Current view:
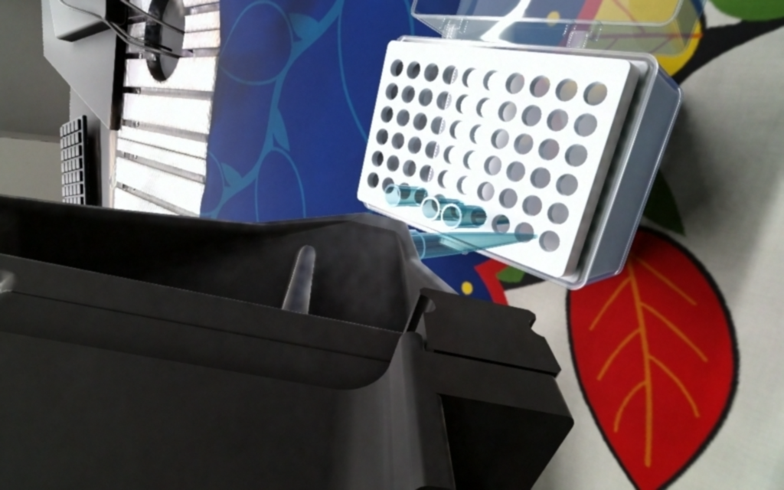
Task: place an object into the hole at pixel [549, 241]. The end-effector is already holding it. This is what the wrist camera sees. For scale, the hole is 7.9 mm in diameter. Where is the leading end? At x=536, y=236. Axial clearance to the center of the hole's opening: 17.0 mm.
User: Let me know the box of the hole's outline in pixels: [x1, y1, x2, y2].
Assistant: [539, 230, 559, 252]

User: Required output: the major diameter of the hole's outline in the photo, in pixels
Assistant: 21

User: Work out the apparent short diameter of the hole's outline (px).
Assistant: 20

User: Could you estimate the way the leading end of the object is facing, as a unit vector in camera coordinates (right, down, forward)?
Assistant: [0.81, -0.06, 0.58]

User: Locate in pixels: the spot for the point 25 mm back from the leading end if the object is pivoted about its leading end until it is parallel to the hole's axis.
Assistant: x=498, y=238

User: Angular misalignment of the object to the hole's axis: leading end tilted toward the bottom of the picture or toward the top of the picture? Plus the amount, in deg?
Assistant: 1 degree up

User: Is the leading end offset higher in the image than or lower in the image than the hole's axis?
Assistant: higher

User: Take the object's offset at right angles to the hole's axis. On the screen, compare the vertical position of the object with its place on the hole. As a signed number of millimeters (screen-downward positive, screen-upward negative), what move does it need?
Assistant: +2.1 mm

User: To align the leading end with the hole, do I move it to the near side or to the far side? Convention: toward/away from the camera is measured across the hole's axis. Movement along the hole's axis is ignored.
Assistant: far side

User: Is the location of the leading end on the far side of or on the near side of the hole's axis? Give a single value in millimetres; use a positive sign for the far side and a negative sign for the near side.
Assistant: -3.2

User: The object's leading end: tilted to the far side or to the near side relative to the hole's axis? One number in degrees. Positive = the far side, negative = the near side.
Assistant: -12
